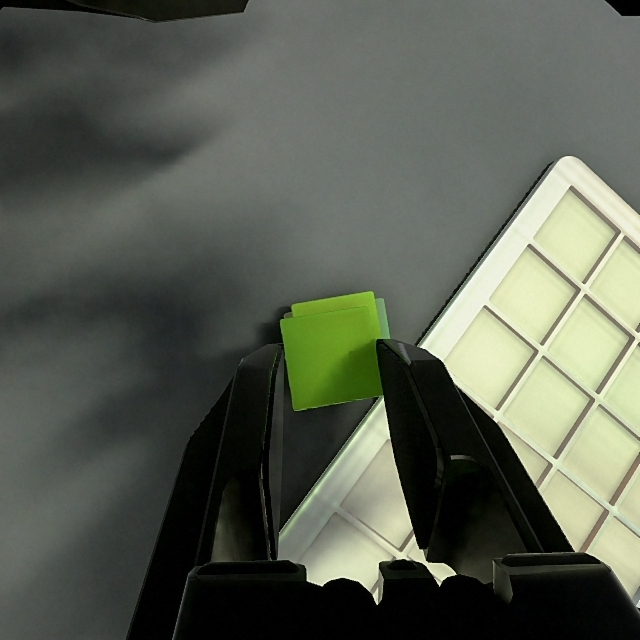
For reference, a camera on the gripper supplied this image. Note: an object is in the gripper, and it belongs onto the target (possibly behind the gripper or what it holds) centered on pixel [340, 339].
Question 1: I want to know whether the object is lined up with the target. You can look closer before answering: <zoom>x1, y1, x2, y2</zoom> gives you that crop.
<zoom>180, 260, 390, 470</zoom>
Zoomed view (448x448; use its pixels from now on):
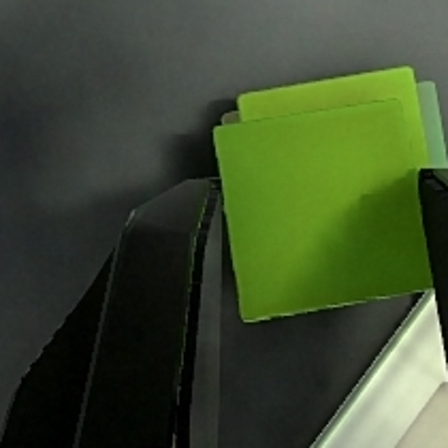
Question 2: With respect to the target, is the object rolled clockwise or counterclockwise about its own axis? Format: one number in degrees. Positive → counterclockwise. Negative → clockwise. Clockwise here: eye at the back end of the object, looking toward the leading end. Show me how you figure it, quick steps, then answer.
Across its leading end, its midline runs from (227, 225) to (417, 193)
Matched to the target, that would run from (227, 228) to (416, 190)
So it's rolled about 2° clockwise
Final answer: -2
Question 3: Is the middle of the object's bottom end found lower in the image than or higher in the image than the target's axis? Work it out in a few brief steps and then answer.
Leading end at (323, 209), target at (342, 169)
Gap along the axis ≈ 6.6 mm
Pushed straight on, it lands at (314, 206)
Its miss has a component of 37.7 px down in the image
Scale that way ≈ 6.86 px/mm
Offset = 37.7 / 6.86 = 5.5 mm
Final answer: Lower
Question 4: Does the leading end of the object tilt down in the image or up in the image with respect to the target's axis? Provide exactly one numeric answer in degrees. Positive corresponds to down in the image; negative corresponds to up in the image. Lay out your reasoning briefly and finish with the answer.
Leading end at (323, 209)
10 mm back along its center line: (328, 191)
If it were straight, that would be at (337, 213)
The difference has a component of 21.9 px up in the image
At about 7.96 px/mm, that's 21.9 / 7.96 = 2.8 mm
Its back end leans asin(2.8 / 10) = 16° that way, so its leading end points down in the image
Final answer: 16
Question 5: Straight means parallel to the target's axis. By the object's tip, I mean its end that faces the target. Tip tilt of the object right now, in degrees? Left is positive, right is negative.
-6°
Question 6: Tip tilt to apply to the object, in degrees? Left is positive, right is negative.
+6°
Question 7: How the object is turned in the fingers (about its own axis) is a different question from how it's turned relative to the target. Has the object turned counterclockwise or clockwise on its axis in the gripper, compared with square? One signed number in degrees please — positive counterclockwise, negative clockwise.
9
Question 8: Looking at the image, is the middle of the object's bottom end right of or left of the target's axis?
Left
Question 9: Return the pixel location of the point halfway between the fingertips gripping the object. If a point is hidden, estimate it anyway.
(324, 194)
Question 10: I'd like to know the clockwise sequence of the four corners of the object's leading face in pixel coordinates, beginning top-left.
(213, 133), (396, 105), (438, 289), (242, 323)
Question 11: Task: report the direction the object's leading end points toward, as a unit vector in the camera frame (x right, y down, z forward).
[-0.04, 0.32, 0.95]
